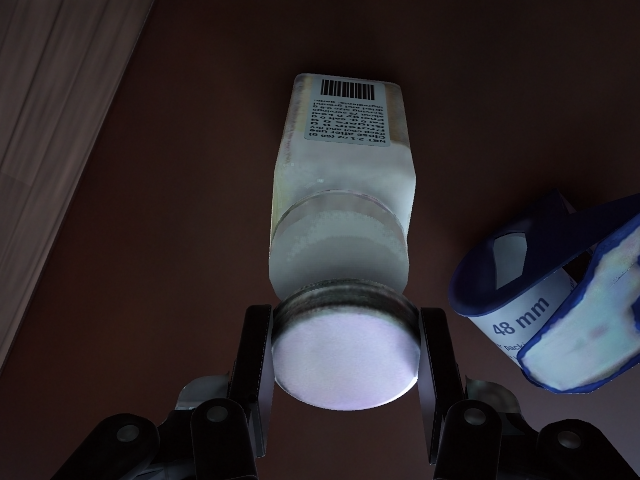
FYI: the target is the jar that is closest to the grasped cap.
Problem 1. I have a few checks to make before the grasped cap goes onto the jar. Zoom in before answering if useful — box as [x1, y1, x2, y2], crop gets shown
[100, 70, 470, 440]
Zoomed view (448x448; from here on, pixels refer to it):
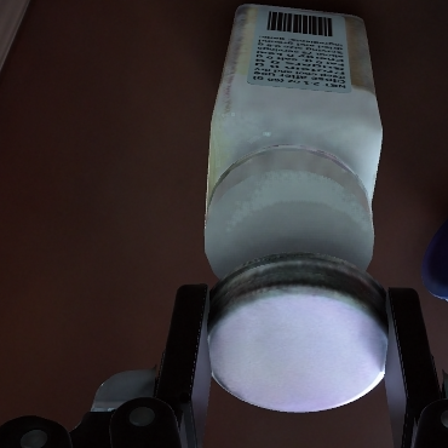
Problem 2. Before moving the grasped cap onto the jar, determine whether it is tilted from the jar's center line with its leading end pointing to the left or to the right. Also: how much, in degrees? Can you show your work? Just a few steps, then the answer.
Leading end at (297, 320)
10 mm back along its center line: (297, 353)
If it were straight, that would be at (297, 348)
The difference has a component of 0.2 px to the right
At about 4.47 px/mm, that's 0.2 / 4.47 = 0.0 mm
Its back end leans asin(0.0 / 10) = 0° that way
So: 0°
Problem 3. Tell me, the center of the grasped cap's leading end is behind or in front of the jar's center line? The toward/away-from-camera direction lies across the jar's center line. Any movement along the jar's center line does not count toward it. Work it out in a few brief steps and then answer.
Leading end at (297, 320), jar at (288, 244)
Gap along the axis ≈ 4.7 mm
Pushed straight on, it lands at (297, 308)
Its miss has a component of 63.7 px away from the viewer
Scale that way ≈ 3.48 px/mm
Offset = 63.7 / 3.48 = 18.3 mm
So: behind
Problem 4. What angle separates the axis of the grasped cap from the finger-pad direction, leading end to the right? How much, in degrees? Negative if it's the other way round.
0
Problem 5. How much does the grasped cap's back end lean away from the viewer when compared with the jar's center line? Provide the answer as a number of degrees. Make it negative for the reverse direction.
8
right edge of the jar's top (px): (374, 245)
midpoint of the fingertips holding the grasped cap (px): (297, 310)
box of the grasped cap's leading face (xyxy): [201, 251, 393, 380]
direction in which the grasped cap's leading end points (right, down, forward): [0.03, -0.64, 0.77]
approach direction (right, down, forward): [0.04, -0.52, 0.85]
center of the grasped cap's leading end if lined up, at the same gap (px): (288, 255)
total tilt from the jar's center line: 8°
